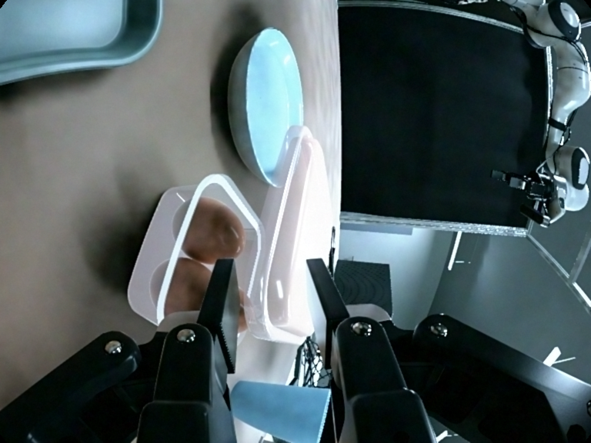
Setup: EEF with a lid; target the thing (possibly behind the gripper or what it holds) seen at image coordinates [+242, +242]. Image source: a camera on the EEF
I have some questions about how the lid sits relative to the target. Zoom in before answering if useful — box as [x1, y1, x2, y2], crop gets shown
[100, 90, 400, 390]
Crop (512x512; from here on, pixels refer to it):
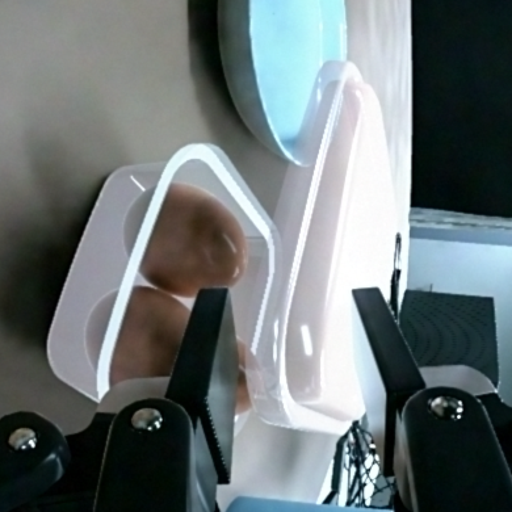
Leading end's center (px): (334, 268)
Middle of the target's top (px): (242, 259)
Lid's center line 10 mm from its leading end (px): (366, 271)
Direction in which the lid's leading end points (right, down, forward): [-0.96, -0.06, 0.26]
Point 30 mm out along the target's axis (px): (326, 269)
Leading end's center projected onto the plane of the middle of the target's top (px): (239, 257)
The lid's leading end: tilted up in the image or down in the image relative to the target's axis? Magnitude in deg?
Down, 0.9 deg
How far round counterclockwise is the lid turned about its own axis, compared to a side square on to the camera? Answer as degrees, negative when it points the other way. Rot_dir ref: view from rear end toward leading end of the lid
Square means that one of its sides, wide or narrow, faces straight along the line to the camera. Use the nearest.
-22.8
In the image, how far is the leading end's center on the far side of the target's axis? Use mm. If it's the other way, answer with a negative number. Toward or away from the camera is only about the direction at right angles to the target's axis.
-3
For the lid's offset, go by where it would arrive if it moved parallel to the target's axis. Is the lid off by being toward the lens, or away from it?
Toward the lens, 3 mm.
